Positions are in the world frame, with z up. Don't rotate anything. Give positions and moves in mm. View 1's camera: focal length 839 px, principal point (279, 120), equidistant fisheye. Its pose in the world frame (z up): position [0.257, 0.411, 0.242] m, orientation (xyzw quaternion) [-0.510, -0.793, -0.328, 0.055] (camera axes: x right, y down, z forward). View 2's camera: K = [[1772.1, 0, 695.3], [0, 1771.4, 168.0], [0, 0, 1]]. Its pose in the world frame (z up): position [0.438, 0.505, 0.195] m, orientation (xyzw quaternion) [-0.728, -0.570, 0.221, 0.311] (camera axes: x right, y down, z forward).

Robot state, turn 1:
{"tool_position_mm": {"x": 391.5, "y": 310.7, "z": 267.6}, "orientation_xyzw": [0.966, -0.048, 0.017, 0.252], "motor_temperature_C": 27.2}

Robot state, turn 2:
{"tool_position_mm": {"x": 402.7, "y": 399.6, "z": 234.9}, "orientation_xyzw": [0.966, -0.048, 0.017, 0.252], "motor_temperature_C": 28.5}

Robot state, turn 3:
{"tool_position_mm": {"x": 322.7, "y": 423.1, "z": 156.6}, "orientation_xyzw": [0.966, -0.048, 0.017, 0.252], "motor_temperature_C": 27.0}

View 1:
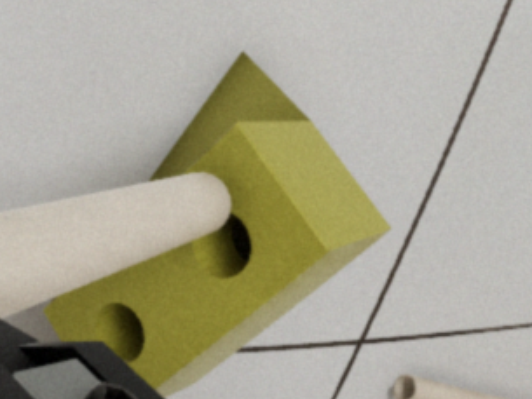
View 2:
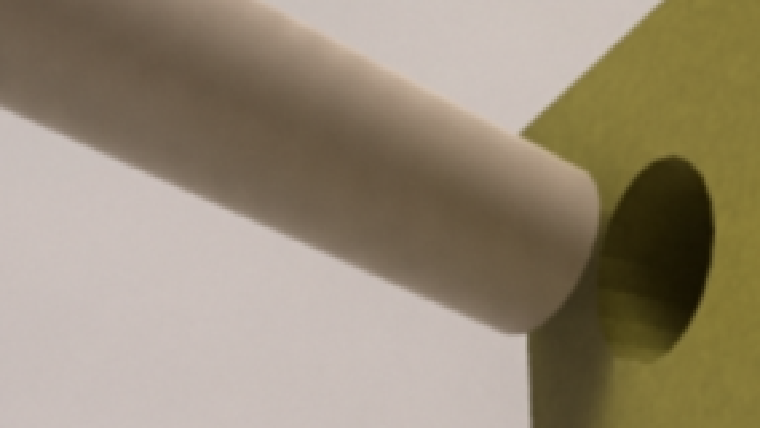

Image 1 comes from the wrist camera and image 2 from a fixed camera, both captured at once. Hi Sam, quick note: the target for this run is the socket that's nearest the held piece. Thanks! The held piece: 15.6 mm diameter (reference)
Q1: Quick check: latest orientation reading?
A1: [0.966, -0.048, 0.017, 0.252]
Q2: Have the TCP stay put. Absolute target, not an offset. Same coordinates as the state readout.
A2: {"x": 322.7, "y": 423.1, "z": 156.6}
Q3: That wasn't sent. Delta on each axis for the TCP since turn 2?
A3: {"x": -80.0, "y": 23.5, "z": -78.3}
